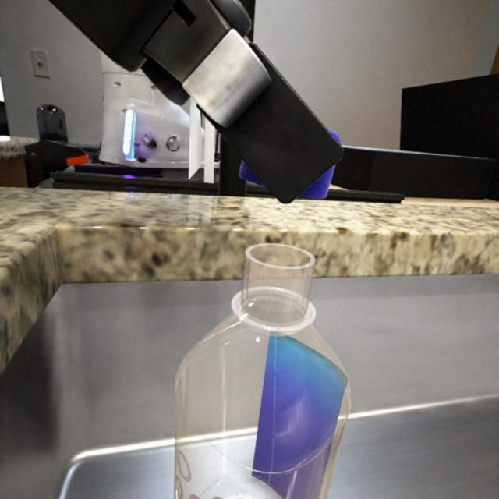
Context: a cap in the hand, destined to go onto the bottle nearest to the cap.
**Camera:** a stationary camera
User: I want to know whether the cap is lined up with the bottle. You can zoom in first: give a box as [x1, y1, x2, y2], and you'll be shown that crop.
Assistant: [200, 120, 380, 300]
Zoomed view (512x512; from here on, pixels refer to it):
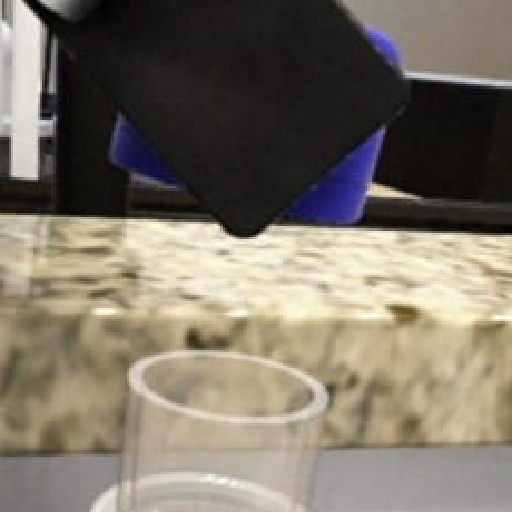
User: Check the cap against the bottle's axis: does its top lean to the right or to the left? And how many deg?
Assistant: 8° right
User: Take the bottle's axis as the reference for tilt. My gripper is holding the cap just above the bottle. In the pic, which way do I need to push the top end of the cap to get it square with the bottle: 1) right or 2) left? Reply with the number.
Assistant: 2
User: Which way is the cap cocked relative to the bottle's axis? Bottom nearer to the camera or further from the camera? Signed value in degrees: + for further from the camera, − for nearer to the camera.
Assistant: -2
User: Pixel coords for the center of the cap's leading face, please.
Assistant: (233, 188)
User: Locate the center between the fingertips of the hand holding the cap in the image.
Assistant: (320, 166)
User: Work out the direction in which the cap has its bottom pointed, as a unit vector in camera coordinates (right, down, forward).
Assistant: [-0.23, 0.92, 0.31]
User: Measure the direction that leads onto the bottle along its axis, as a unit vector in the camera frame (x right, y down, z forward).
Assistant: [-0.09, 0.94, 0.34]
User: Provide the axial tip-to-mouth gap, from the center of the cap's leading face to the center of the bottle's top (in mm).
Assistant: 24.3
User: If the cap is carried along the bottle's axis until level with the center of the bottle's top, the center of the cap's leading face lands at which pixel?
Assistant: (209, 381)
